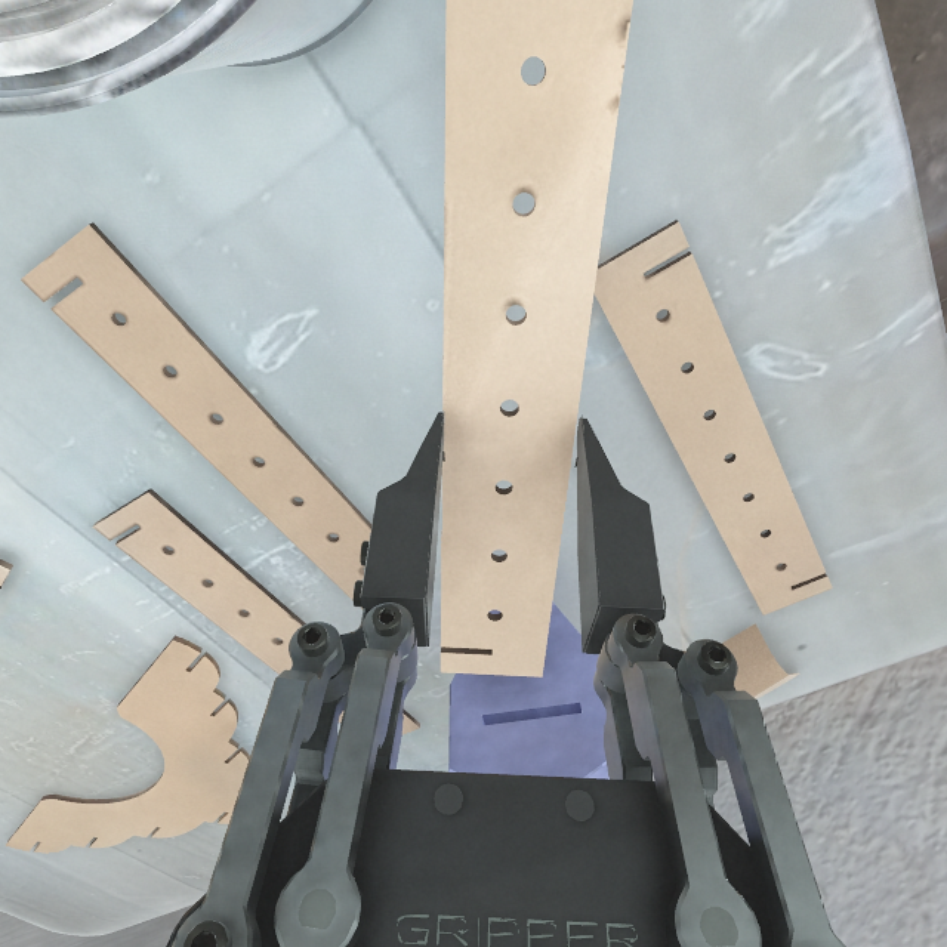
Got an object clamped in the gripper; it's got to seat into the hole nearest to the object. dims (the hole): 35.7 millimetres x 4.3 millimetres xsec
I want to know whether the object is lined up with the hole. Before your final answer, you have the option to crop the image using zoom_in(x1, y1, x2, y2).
zoom_in(260, 370, 730, 840)
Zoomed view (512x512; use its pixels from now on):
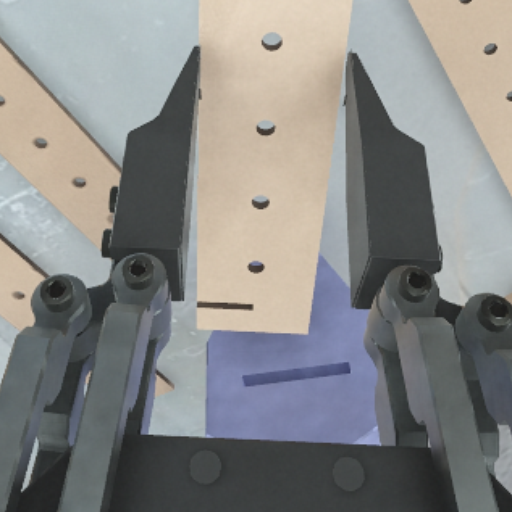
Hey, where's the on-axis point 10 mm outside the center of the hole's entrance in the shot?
(291, 355)
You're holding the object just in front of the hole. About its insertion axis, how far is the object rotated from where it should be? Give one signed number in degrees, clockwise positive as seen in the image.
+3.0°
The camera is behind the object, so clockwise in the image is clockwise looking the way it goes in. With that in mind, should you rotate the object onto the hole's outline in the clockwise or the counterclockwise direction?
Rotate it in the counterclockwise direction.
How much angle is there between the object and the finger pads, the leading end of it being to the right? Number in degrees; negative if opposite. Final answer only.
0.3
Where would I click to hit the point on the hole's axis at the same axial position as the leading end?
(285, 326)
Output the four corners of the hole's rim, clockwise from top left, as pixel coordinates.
(241, 375), (349, 361), (351, 373), (242, 387)
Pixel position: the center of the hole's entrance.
(295, 374)
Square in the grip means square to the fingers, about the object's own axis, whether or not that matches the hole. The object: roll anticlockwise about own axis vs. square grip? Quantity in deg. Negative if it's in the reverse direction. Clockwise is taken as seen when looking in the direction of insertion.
-0.2
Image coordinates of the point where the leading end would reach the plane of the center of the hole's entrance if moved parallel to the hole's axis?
(264, 375)
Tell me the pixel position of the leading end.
(252, 327)
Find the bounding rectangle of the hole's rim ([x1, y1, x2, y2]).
[241, 361, 351, 387]
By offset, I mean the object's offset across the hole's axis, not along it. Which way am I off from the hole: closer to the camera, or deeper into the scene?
Deeper into the scene.
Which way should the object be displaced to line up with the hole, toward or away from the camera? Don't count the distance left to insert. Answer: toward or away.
toward
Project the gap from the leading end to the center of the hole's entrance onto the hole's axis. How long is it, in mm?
25 mm
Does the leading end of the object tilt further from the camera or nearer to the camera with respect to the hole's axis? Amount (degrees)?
0.5° nearer
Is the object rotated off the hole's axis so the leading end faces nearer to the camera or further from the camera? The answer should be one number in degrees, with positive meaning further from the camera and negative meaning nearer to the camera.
-0.5
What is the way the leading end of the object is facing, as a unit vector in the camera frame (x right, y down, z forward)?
[-0.03, 0.84, 0.54]
